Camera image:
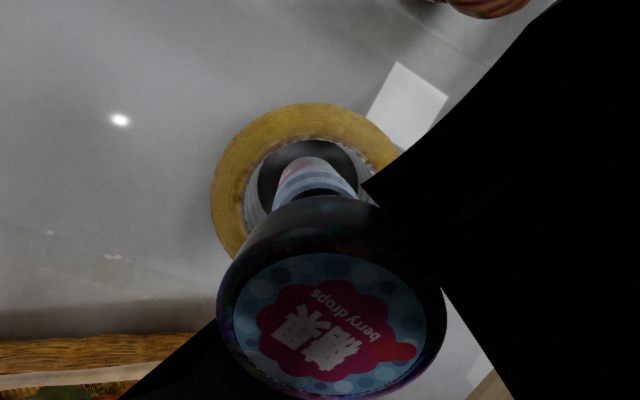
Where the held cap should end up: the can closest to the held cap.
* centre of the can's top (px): x=319, y=227
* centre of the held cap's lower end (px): x=329, y=278
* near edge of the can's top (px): x=309, y=184
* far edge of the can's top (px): x=328, y=265
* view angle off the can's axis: 24°
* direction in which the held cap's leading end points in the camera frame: [0.07, -0.37, 0.93]
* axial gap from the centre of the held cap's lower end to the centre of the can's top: 40.8 mm
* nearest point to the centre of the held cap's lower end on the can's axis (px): x=334, y=286
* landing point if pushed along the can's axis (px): x=316, y=221
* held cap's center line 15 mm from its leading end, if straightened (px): x=339, y=320
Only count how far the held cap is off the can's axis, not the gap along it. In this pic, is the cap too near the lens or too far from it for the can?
Too near
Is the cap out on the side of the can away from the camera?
No
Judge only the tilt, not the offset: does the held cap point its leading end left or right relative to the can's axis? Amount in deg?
right, 10°
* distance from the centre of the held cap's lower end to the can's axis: 3.0 mm
